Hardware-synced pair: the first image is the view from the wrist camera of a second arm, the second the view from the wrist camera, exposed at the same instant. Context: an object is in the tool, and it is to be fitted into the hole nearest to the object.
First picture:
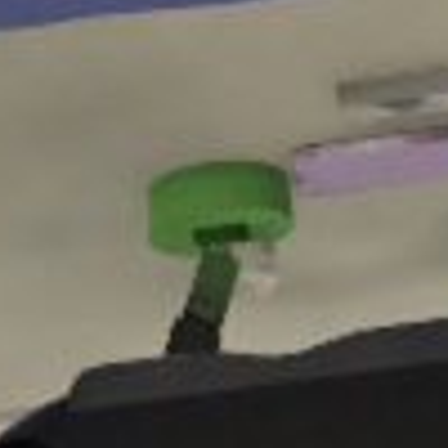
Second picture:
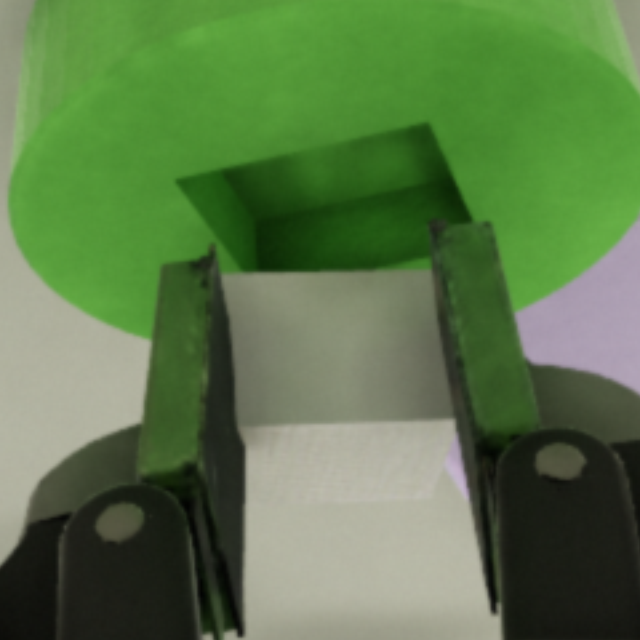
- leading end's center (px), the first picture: [244, 250]
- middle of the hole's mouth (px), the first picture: [221, 234]
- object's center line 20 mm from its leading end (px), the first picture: [248, 289]
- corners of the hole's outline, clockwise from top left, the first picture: [191, 228], [247, 221], [250, 240], [196, 246]
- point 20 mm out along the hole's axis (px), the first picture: [224, 272]
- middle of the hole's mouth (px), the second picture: [336, 214]
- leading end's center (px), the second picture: [319, 318]
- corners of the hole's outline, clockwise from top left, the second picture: [174, 179], [438, 119], [482, 245], [250, 294]
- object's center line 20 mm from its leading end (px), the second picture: [333, 463]
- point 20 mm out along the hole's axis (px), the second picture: [352, 352]
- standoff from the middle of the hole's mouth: 0.0080 m
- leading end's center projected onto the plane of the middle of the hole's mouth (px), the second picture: [314, 267]
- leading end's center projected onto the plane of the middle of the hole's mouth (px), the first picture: [243, 235]

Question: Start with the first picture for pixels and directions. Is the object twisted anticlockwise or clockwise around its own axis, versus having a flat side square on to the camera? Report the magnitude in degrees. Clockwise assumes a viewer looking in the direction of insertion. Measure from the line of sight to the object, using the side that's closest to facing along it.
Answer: Hard to tell from this view: somewhere between 25° clockwise and 16° anticlockwise. A closer look or another angle would help.

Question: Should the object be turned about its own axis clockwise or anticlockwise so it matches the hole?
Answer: anticlockwise

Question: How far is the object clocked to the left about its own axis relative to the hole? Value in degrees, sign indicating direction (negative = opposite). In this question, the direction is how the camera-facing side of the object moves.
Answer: -22

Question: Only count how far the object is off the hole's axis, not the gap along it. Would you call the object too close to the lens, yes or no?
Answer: No

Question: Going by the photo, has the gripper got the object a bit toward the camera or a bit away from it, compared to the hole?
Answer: A bit away from the camera, 6.2 mm.

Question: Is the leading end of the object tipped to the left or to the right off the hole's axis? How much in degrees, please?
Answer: left, 1°

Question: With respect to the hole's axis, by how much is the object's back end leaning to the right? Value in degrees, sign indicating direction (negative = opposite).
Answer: 1

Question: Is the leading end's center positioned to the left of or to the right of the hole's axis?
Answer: right

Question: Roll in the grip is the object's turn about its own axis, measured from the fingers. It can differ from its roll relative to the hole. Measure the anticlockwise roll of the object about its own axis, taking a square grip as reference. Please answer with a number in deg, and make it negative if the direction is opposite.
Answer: -12

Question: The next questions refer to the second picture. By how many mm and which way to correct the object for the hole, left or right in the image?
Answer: 3.9 mm right

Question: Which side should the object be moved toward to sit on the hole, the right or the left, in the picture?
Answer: right
